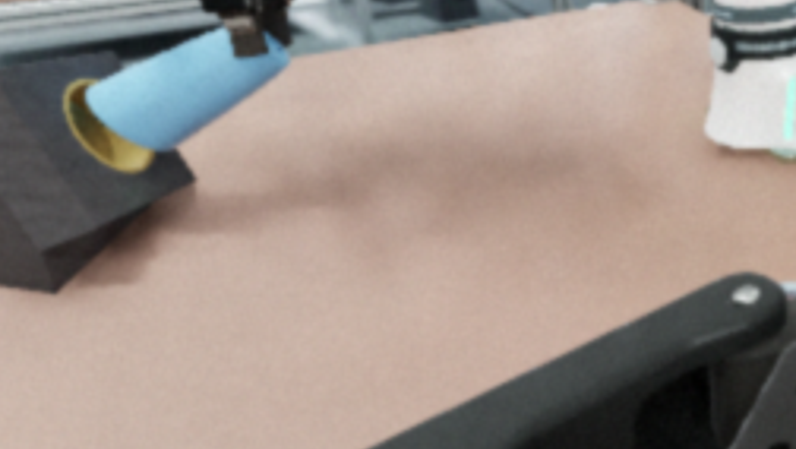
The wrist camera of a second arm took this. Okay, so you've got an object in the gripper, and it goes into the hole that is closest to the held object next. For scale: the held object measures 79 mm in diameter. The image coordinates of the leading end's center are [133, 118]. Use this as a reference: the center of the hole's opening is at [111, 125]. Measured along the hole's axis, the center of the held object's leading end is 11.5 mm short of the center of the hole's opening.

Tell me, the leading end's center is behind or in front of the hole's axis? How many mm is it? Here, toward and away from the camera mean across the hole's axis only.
Hard to tell from this view: somewhere between 3.0 mm in front and 15.0 mm behind. I'd look again from closer, or from another side.

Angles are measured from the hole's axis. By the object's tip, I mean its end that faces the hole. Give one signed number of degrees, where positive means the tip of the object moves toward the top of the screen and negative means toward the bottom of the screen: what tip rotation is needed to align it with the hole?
13

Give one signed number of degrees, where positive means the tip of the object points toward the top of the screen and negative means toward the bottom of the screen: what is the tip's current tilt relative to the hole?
-13
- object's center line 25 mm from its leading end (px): [165, 100]
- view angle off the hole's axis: 65 degrees
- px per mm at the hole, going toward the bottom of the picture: 1.2
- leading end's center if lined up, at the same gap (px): [129, 119]
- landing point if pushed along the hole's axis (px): [116, 124]
